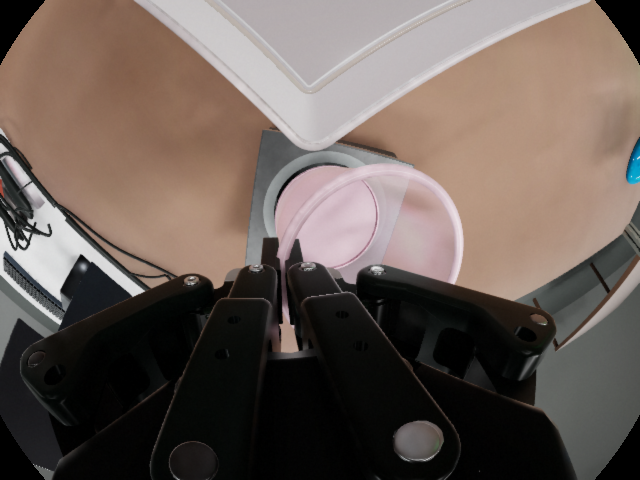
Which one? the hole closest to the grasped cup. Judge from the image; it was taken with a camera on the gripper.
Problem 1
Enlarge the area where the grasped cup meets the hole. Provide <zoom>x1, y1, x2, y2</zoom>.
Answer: <zoom>200, 150, 440, 390</zoom>
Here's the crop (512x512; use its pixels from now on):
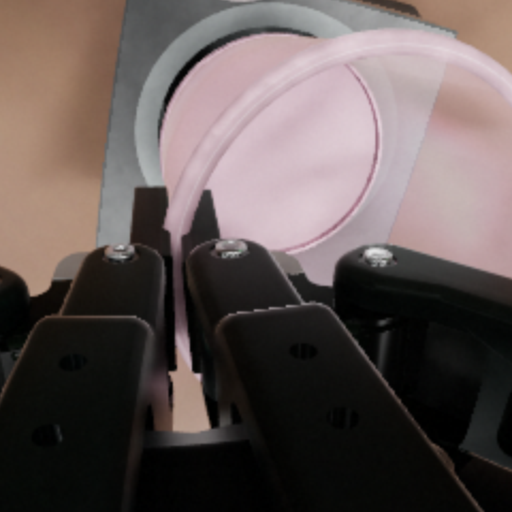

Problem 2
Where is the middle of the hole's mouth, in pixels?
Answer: (269, 137)

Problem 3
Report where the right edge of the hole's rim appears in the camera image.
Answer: (375, 109)

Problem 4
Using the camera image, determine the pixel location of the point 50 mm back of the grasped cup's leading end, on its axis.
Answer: (319, 190)

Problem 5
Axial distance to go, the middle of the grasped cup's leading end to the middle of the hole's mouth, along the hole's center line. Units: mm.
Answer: 11 mm

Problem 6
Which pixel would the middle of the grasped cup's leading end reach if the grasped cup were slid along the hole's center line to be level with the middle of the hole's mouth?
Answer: (271, 138)

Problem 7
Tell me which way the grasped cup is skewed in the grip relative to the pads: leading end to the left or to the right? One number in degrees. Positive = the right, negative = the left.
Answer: -2

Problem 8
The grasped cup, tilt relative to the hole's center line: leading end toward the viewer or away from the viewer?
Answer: away

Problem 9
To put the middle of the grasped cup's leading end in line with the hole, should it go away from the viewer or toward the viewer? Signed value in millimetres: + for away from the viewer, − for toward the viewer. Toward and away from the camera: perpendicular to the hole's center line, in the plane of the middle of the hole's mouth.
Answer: 0

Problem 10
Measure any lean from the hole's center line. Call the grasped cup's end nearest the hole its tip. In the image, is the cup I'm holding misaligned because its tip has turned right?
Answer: No

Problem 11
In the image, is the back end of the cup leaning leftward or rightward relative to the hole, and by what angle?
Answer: Rightward, 10°

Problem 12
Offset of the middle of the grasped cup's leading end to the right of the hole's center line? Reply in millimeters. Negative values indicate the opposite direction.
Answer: 1

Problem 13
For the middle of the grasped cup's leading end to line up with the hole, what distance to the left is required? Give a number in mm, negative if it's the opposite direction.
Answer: 1
